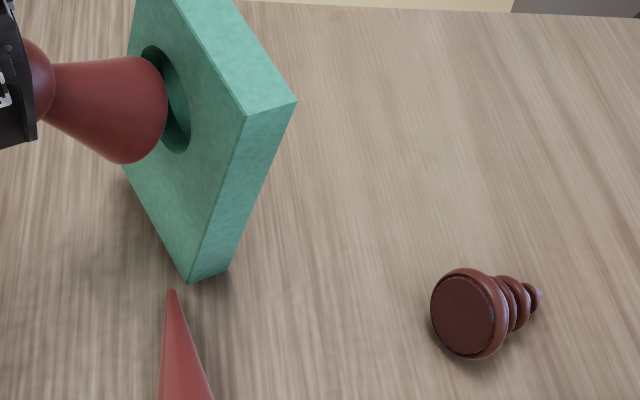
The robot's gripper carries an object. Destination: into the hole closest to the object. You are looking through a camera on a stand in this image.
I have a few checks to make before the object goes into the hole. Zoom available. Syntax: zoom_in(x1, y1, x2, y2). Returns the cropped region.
zoom_in(10, 0, 250, 240)
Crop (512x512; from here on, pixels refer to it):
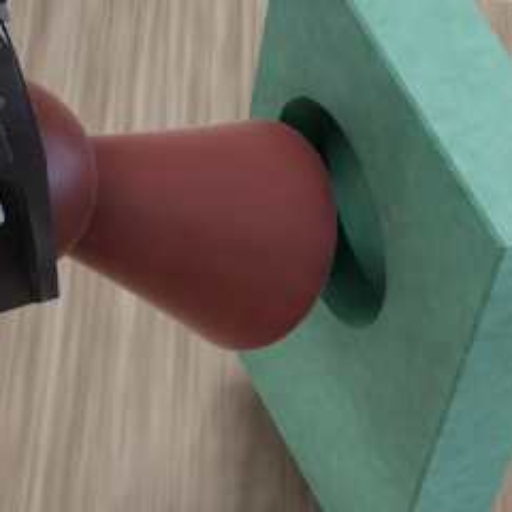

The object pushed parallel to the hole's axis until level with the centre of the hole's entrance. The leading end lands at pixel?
(324, 218)

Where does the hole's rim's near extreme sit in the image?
(374, 201)

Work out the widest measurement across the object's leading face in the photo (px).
231

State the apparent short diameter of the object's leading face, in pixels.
161

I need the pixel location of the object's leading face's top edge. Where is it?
(251, 125)

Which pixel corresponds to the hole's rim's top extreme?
(294, 97)

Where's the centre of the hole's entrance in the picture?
(328, 214)

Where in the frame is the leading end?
(258, 237)

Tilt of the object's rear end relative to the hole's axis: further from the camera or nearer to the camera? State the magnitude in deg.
26° nearer

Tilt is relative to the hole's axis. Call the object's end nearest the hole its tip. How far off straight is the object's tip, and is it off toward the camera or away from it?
26°, away from the camera

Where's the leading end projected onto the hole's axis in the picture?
(262, 232)

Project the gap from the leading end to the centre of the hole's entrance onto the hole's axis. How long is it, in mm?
12.2 mm

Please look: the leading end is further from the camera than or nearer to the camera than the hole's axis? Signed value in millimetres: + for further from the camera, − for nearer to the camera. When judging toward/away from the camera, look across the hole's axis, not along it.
2.4

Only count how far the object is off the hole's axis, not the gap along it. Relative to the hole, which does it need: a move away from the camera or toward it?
toward

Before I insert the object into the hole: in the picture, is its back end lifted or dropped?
Lifted

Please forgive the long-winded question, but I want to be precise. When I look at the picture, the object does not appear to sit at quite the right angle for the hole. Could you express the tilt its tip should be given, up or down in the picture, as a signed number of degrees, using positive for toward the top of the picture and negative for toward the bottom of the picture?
+19°
